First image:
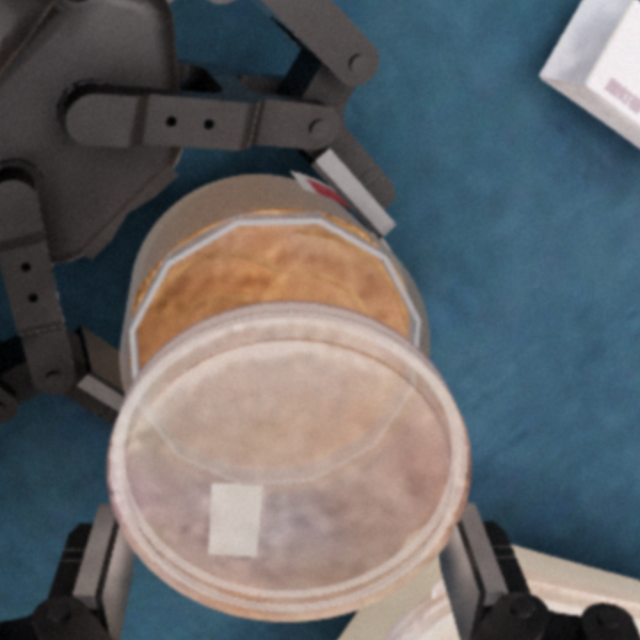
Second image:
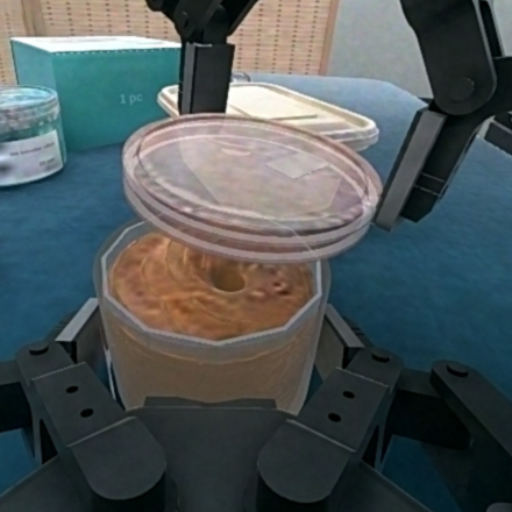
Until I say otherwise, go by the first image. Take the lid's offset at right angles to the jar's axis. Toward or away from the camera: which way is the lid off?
Away from the camera

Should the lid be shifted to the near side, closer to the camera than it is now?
Yes

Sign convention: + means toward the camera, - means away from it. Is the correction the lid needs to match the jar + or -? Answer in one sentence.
The correction is +.

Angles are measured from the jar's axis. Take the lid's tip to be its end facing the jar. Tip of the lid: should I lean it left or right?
Left.

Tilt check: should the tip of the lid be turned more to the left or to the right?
left

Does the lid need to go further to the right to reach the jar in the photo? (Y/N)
Y
